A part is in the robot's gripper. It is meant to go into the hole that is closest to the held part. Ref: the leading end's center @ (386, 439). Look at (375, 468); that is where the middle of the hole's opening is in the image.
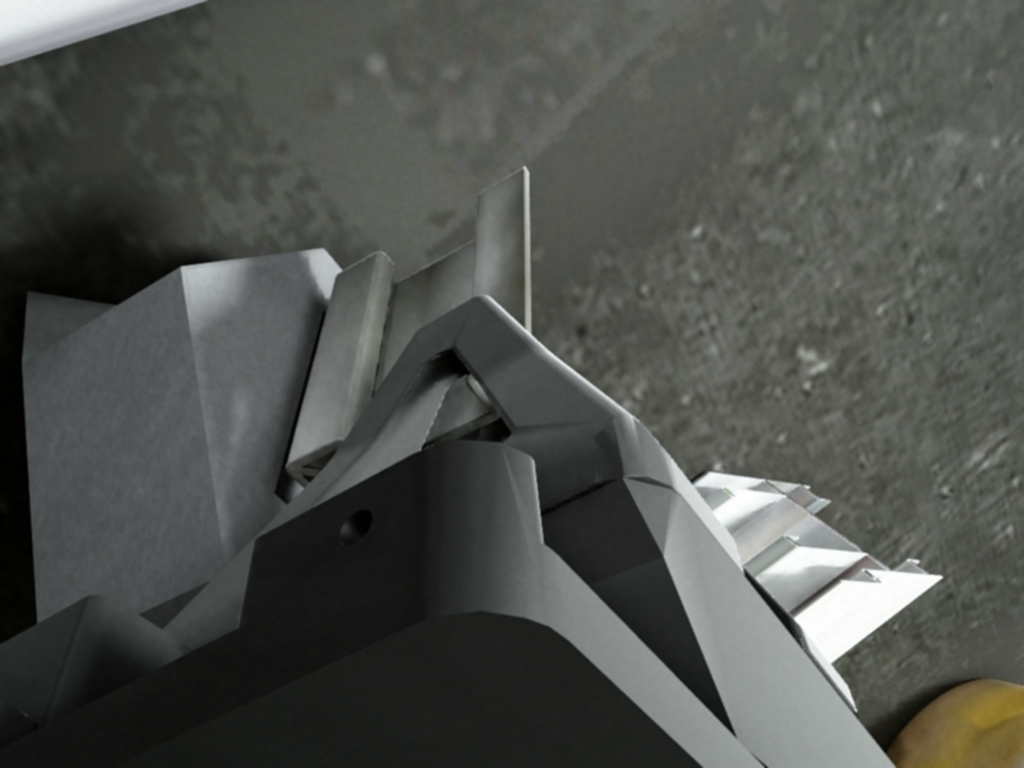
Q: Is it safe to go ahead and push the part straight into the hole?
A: No. Tilt the part's rear end 2° farther from the camera, pivoting on its leading end. Move the part 4.5 mm down in the image and 4.3 mm farther from the camera. Then slide it straight in.
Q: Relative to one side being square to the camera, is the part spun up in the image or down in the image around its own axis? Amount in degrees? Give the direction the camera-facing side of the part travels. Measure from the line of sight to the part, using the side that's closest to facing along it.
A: 35° down
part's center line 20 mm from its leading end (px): (468, 399)
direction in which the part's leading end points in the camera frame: [-0.84, 0.41, 0.35]
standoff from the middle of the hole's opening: 7.4 mm
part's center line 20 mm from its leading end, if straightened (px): (469, 398)
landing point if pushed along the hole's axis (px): (357, 453)
